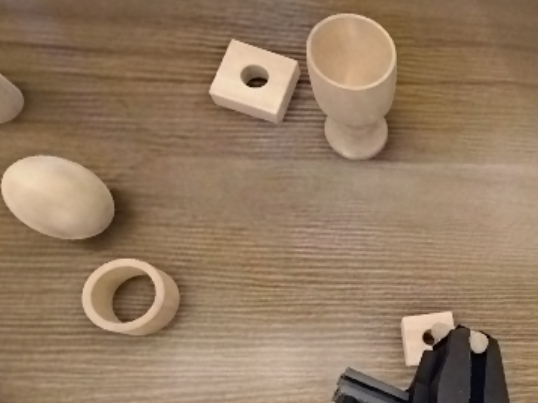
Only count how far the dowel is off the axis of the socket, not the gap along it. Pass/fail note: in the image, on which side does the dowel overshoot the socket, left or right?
Right
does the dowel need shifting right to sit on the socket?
no
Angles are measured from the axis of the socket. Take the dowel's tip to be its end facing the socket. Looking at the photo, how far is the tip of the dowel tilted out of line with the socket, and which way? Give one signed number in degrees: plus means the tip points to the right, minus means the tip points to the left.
-10°
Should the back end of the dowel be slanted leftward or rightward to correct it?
It should be slanted leftward.
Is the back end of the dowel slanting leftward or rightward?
It slants rightward.
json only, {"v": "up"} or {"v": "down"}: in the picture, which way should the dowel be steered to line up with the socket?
{"v": "down"}
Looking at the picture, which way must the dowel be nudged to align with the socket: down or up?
Down
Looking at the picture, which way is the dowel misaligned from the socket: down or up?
Up
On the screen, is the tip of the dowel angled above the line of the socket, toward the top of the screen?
Yes
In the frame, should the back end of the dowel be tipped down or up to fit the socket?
up
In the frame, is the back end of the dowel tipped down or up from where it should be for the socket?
down
